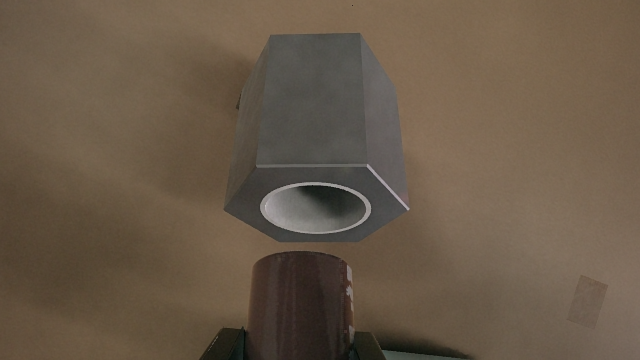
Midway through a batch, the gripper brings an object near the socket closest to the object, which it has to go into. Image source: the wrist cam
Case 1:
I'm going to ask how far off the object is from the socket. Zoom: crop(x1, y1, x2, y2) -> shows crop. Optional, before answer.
crop(170, 100, 430, 360)
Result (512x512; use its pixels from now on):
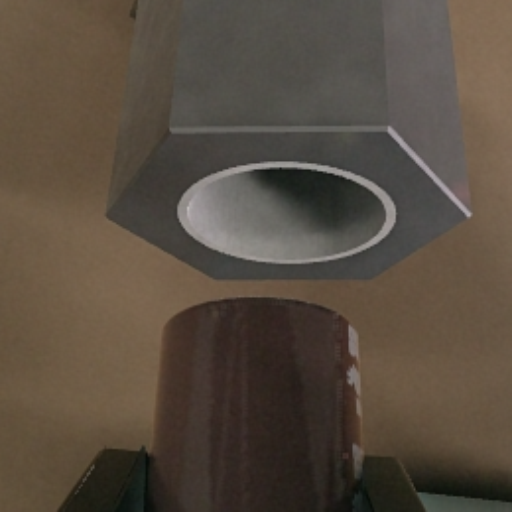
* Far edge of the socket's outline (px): x=284, y=259
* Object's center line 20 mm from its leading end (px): x=256, y=471
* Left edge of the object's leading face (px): x=162, y=330
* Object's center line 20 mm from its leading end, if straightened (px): x=254, y=472
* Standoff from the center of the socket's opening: 18.4 mm

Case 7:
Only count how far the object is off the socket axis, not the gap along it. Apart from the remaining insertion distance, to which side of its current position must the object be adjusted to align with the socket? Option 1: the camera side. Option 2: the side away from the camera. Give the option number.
1

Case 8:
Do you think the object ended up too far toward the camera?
No
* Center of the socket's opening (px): x=286, y=218
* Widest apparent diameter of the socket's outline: 198 px
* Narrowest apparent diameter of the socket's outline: 92 px

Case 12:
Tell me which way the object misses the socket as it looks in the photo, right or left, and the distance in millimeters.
Left, 3.6 millimeters

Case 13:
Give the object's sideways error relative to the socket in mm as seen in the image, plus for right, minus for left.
-3.6 mm
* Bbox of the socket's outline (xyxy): [188, 167, 385, 259]
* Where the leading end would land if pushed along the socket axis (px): x=264, y=222
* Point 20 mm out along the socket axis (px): x=284, y=339
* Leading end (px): x=260, y=331
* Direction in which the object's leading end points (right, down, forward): [0.00, -0.84, 0.54]
